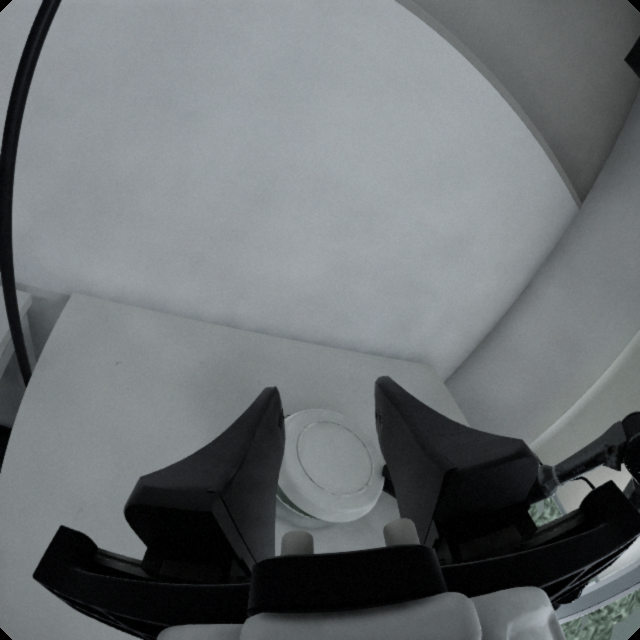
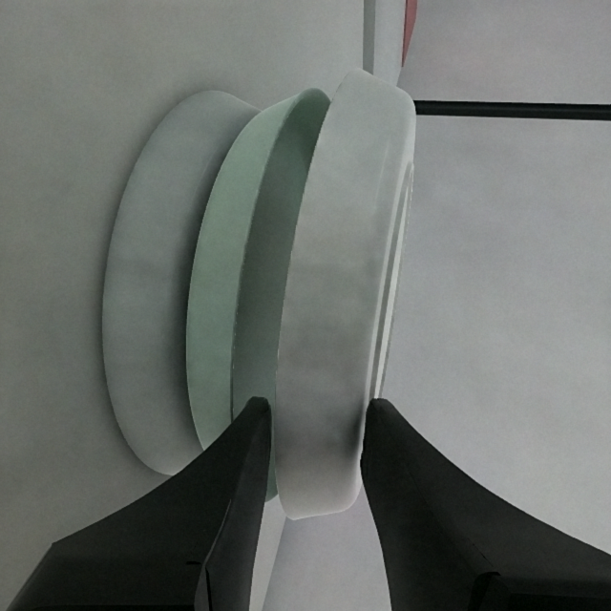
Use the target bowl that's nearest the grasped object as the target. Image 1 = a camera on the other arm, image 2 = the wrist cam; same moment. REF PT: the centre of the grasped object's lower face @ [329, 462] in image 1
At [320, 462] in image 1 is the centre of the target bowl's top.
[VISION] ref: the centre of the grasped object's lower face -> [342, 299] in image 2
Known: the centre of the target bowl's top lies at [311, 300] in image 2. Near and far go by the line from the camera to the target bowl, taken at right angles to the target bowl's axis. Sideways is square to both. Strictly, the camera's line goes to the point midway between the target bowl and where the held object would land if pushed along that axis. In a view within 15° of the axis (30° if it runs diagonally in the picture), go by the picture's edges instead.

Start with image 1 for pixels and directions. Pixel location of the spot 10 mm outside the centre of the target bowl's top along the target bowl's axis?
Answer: [323, 459]
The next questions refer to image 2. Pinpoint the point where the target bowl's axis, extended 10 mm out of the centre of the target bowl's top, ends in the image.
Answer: [330, 302]
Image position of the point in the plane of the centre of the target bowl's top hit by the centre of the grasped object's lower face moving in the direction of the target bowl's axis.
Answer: [307, 295]
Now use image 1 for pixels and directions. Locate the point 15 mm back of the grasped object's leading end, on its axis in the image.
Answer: [334, 458]
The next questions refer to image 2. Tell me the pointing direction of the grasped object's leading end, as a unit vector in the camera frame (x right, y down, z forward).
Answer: [-0.96, -0.15, 0.24]
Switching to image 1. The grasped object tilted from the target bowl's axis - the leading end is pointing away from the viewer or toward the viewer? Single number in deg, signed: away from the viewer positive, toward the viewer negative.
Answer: -0.9
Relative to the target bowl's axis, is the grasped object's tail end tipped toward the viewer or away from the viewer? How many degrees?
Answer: away, 0.9 deg
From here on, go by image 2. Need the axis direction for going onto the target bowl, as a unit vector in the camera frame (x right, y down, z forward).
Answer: [-0.96, -0.13, 0.23]
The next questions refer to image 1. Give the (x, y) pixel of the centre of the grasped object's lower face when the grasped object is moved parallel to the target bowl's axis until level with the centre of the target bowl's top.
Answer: [324, 467]
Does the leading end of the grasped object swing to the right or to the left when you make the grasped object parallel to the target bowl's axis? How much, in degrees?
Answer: right, 0.6 deg
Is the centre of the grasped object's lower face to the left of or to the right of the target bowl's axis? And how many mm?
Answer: right, 9.4 mm
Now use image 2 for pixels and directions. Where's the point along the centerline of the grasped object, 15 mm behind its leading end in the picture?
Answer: [374, 304]
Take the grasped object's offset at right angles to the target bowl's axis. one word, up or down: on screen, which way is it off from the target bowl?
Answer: up
